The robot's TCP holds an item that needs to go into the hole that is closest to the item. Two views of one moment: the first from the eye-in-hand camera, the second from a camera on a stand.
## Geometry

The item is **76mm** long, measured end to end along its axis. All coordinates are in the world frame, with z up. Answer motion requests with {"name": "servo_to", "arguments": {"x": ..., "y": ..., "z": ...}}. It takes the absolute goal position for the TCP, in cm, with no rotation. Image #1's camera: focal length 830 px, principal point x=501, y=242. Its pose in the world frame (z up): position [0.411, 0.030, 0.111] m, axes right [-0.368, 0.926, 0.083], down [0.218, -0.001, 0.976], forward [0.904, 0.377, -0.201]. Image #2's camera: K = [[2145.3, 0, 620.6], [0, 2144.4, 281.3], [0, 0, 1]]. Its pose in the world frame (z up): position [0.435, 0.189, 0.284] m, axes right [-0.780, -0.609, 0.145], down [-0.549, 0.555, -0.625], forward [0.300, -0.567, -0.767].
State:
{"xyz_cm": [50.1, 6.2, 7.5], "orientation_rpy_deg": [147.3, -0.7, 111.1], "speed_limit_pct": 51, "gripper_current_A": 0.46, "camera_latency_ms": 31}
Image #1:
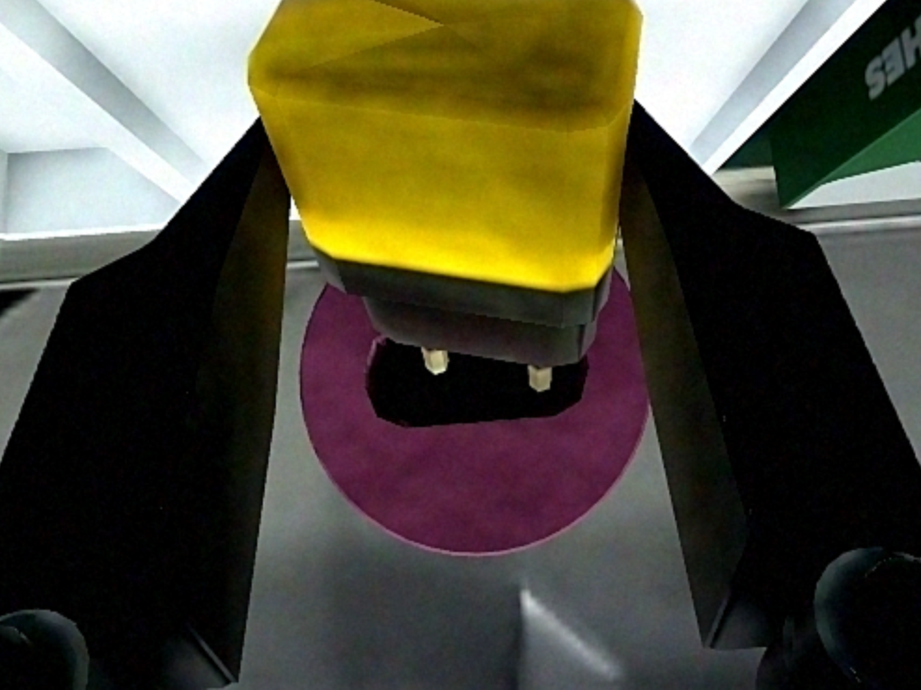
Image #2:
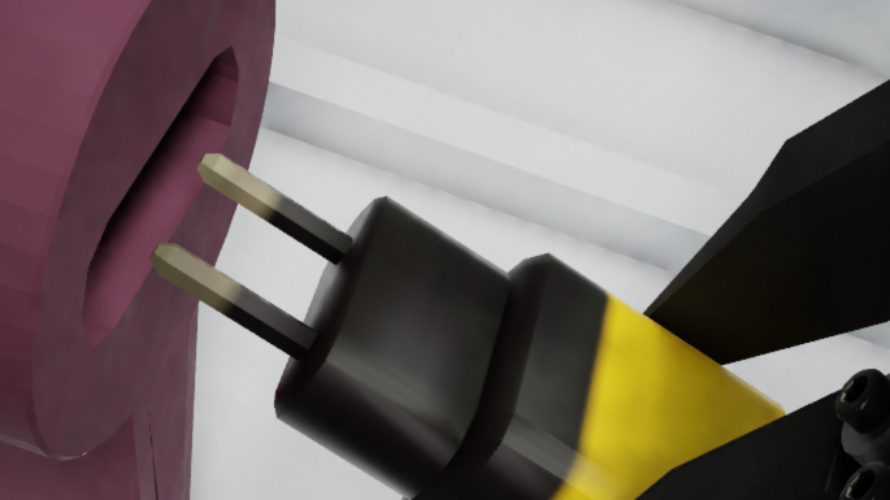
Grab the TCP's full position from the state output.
[50.1, 6.2, 7.5]
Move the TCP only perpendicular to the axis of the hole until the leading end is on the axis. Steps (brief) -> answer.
Now at [50.1, 6.2, 7.5]
Move by [0.1, -0.2, -0.1]
x: 50.1 + 0.1 = 50.2
y: 6.2 - 0.2 = 6.0
z: 7.5 - 0.1 = 7.4
Answer: {"name": "servo_to", "arguments": {"x": 50.2, "y": 6.0, "z": 7.4}}
